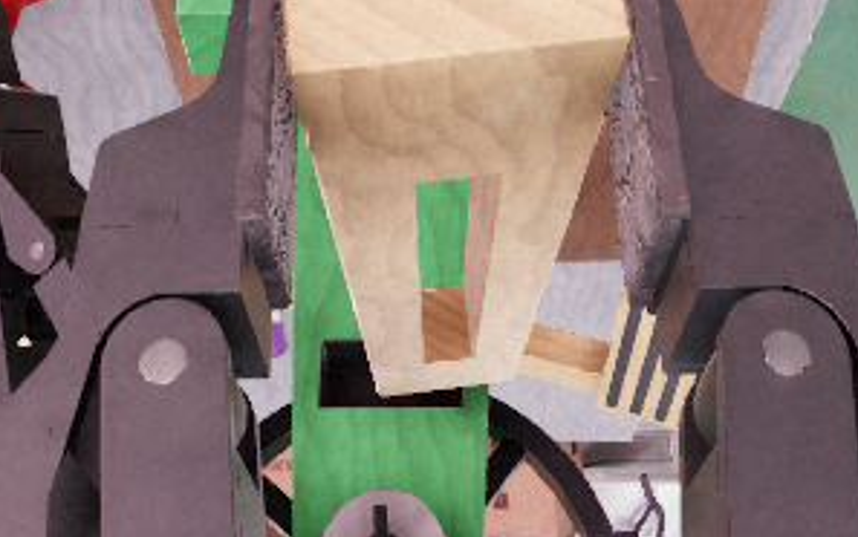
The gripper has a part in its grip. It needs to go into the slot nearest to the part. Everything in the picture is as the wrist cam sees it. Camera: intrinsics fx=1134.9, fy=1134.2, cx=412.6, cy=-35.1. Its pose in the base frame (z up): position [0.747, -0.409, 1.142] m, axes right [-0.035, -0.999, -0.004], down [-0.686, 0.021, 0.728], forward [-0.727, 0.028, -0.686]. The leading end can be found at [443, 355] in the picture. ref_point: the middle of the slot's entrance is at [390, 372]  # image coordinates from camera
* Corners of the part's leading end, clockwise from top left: [372, 331], [505, 314], [515, 380], [378, 397]
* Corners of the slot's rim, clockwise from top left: [323, 341], [457, 339], [459, 404], [319, 406]
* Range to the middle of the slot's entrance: 30.6 cm
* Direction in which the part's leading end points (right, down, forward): [0.02, 0.49, 0.87]
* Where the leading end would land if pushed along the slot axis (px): [443, 366]
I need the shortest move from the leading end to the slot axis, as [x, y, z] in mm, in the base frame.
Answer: [0.0, 13.6, 1.4]
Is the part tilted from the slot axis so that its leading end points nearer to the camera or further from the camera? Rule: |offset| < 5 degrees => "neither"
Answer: Further
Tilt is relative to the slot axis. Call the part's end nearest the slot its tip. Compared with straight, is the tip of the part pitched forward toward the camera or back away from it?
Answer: The tip is pitched back away from the camera.
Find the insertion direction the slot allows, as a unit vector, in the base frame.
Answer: [-1.00, 0.00, 0.00]
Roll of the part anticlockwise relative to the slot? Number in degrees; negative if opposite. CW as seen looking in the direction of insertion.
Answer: 6.5
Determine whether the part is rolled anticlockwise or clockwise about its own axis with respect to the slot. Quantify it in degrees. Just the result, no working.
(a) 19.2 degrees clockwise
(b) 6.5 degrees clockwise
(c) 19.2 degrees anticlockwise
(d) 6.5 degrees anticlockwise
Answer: d
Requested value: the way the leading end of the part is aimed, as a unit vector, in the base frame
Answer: [-0.97, 0.02, -0.24]
